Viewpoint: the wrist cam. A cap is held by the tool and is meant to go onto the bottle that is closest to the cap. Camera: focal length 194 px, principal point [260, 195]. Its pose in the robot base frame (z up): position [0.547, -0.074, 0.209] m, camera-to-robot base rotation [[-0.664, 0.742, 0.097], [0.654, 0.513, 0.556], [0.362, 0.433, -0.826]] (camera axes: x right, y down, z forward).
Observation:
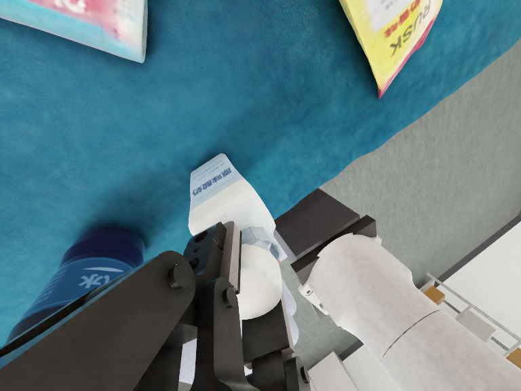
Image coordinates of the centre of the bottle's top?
[255, 261]

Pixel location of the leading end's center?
[243, 270]

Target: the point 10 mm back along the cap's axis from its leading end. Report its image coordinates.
[242, 287]

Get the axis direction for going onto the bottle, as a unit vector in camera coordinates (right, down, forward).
[-0.36, -0.43, 0.83]

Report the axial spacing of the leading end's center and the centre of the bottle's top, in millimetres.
6.0 mm

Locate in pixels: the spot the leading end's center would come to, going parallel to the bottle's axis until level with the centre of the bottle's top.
[239, 262]

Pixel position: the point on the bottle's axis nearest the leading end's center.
[259, 269]

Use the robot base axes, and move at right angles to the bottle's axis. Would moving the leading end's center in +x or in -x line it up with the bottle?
-x

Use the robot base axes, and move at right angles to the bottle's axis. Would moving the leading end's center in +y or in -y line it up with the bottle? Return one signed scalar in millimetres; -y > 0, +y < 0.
-8.1

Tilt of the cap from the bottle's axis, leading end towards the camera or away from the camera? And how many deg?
Away, 7°

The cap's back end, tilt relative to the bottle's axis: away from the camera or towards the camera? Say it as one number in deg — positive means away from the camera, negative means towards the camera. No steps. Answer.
-7

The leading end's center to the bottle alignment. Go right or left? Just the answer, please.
Right

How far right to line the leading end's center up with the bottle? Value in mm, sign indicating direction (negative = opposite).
7.7

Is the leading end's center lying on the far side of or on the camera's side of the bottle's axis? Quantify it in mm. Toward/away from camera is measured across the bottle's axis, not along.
Camera's side, 4.9 mm

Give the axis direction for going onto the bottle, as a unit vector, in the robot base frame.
[0.00, 0.00, -1.00]

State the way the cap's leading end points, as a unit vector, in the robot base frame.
[-0.20, 0.25, -0.95]

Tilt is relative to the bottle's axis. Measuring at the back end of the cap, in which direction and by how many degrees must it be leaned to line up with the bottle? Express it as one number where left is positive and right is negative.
-18°

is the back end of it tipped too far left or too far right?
left
